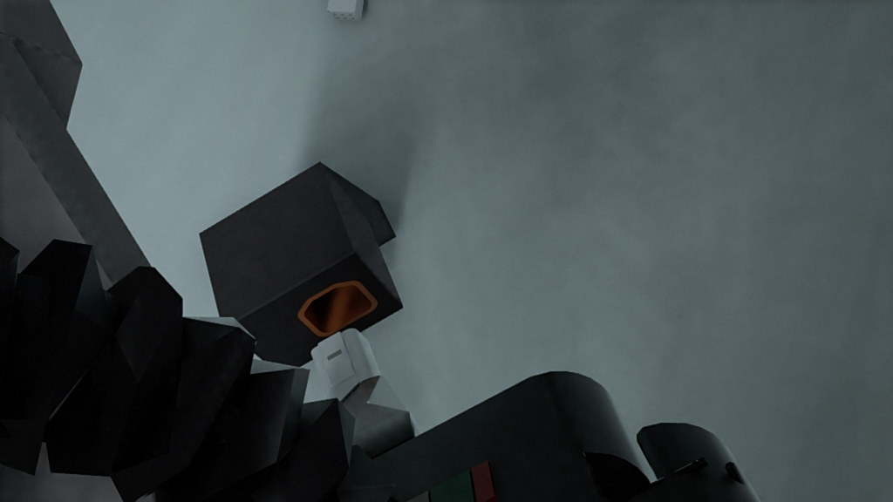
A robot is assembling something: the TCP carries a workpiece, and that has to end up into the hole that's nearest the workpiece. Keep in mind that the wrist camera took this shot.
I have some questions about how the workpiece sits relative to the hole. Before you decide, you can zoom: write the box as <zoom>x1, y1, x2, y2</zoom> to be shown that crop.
<zoom>260, 270, 430, 440</zoom>
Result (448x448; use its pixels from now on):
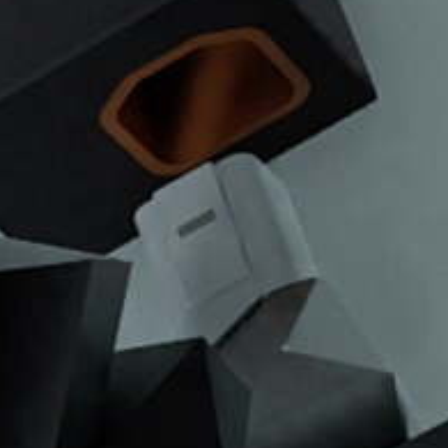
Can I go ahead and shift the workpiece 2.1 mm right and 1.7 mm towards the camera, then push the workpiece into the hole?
No. Tilt the workpiece's tail end 3° towards the camera, pivoting on its leading end. Then make that move, and slide it straight in.
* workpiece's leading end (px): [210, 202]
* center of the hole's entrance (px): [206, 103]
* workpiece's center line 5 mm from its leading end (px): [230, 258]
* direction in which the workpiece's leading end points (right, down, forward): [-0.34, -0.73, 0.60]
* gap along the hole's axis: 7.5 mm
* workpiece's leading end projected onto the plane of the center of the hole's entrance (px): [184, 126]
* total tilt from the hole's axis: 3°
